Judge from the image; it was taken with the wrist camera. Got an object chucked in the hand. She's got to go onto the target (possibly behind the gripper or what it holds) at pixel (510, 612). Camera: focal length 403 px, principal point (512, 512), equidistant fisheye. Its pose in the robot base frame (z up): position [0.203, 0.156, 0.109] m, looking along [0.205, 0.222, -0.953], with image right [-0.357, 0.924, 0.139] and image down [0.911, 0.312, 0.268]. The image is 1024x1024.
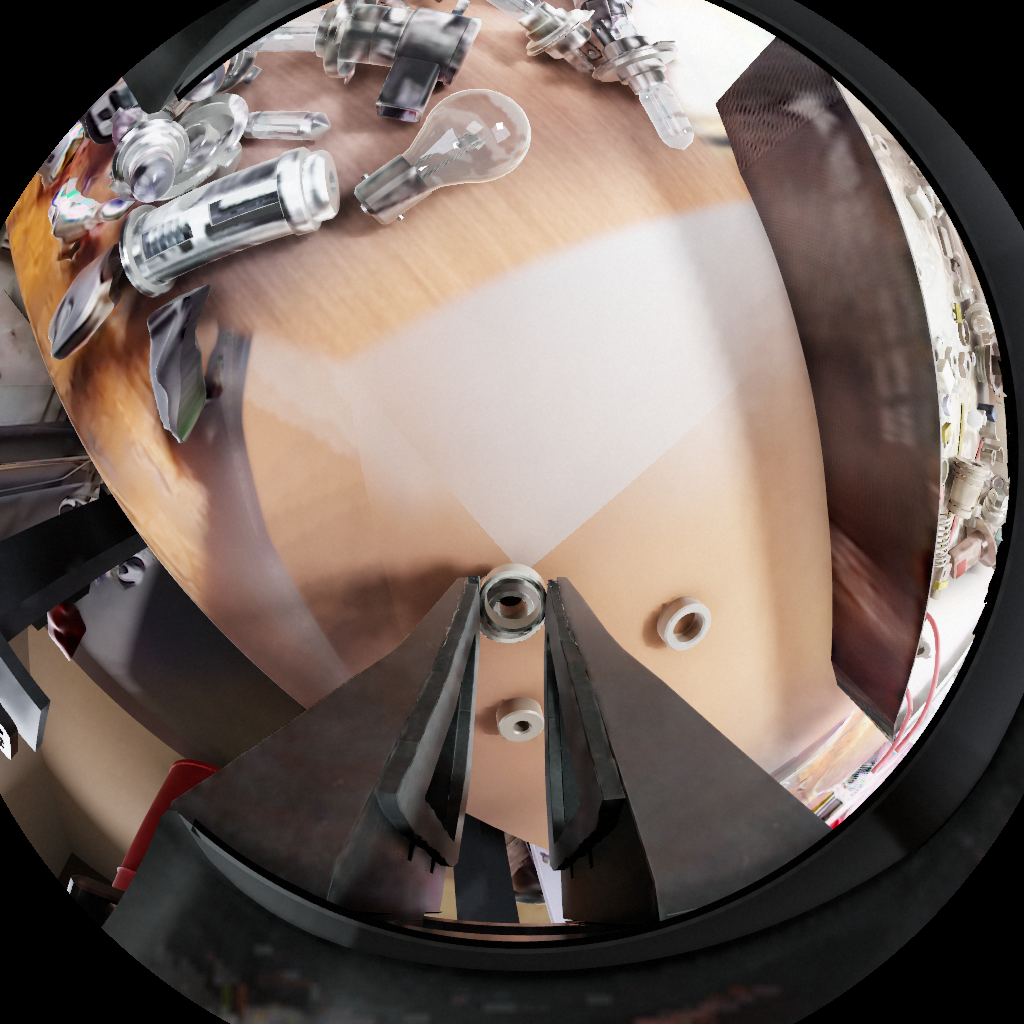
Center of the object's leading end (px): (513, 594)
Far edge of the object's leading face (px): (521, 623)
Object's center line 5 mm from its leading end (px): (512, 601)
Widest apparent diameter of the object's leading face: 67 px
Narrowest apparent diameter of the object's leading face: 61 px
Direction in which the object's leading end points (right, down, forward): [0.03, -0.17, 0.98]
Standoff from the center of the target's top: 4 mm
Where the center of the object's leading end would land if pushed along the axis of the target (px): (511, 588)

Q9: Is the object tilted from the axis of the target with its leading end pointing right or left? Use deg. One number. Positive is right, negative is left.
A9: 8

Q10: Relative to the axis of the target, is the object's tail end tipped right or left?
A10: Left

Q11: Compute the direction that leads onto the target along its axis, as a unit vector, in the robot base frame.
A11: [0.00, 0.00, -1.00]

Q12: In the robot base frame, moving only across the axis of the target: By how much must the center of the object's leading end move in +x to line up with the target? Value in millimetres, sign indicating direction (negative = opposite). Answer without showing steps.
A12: 7

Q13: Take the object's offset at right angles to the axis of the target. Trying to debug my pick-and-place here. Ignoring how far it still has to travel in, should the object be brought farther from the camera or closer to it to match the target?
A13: Farther

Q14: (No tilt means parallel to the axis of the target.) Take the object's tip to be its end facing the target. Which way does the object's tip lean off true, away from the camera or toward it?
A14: Away

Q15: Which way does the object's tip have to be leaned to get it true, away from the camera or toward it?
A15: Toward

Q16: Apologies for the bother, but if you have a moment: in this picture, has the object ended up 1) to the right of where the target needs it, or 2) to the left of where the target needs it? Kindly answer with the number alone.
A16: 1

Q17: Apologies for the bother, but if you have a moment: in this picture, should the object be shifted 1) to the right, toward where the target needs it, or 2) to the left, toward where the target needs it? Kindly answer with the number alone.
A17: 2

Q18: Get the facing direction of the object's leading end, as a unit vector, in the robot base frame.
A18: [0.03, 0.19, -0.98]
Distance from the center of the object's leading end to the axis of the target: 8 mm
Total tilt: 11°
